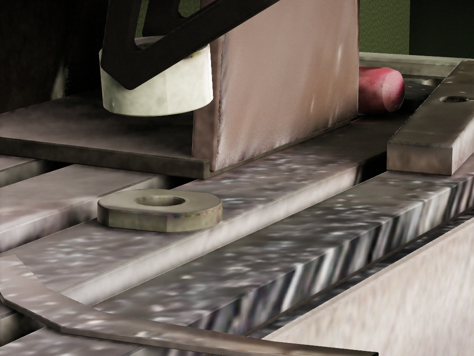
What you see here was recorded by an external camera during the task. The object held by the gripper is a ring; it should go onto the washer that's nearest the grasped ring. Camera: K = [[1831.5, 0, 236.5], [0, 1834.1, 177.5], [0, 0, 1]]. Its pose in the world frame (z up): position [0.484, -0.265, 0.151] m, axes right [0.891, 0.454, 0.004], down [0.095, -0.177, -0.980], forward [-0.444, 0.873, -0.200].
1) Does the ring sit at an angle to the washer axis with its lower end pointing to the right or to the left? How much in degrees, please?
Right, 4°

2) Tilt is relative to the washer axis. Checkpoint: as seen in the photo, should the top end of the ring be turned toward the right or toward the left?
right

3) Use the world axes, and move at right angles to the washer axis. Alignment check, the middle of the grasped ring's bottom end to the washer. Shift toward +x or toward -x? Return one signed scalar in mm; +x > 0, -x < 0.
+0.4

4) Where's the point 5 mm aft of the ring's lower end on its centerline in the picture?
(157, 89)

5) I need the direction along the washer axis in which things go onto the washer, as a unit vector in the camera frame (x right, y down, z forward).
[0.00, 0.98, 0.20]

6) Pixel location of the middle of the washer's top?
(160, 200)

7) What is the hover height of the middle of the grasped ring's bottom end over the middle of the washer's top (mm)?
36.7 mm

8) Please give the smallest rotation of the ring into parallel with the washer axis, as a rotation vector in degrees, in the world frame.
[-6, 1, 0]

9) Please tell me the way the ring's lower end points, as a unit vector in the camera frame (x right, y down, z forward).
[0.06, 0.96, 0.28]

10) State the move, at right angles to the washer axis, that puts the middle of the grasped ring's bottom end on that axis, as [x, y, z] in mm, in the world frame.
[0.4, 0.3, 0.0]

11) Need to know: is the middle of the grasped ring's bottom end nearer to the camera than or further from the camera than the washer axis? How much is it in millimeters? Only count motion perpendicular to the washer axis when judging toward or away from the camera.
Nearer, 0.1 mm

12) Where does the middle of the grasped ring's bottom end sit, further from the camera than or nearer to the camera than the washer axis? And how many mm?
Nearer, 0.1 mm

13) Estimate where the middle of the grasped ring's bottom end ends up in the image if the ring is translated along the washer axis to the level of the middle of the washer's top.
(158, 200)

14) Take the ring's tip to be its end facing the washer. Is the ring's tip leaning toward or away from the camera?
It's leaning away from the camera.

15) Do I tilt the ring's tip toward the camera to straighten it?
Yes.

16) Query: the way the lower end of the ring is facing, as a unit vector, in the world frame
[0.02, 0.11, -0.99]
